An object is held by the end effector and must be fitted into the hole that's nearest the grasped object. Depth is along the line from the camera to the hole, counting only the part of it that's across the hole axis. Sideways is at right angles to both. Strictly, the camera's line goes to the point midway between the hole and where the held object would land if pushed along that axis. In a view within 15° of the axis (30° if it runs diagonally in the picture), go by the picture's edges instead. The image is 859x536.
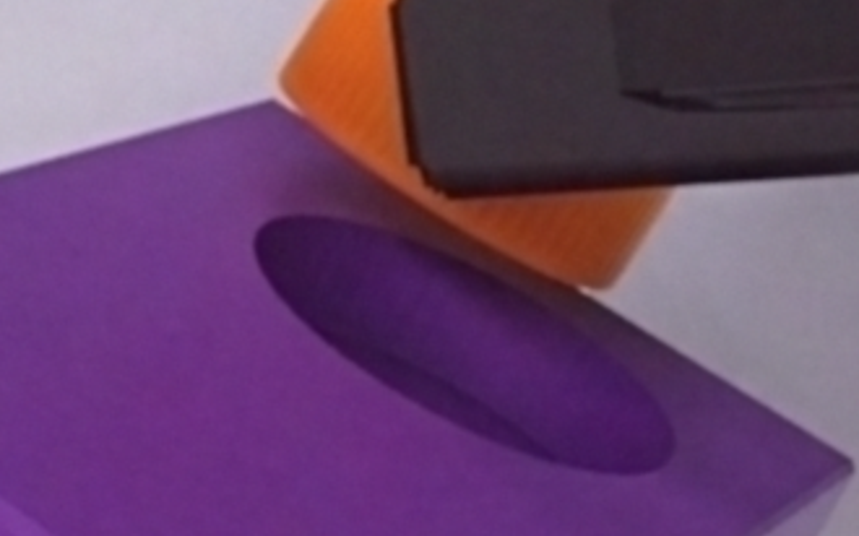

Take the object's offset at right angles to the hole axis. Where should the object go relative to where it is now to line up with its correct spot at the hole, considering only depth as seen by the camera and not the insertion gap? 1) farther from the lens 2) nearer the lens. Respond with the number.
2

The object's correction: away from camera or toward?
Toward the camera.

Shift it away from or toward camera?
Toward

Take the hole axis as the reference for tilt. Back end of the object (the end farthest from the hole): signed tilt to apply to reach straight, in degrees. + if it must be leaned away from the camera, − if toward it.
-8°

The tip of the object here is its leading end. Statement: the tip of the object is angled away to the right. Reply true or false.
false

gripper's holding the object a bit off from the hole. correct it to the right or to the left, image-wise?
to the right

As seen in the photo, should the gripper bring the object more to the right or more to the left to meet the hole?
It should bring it more to the right.
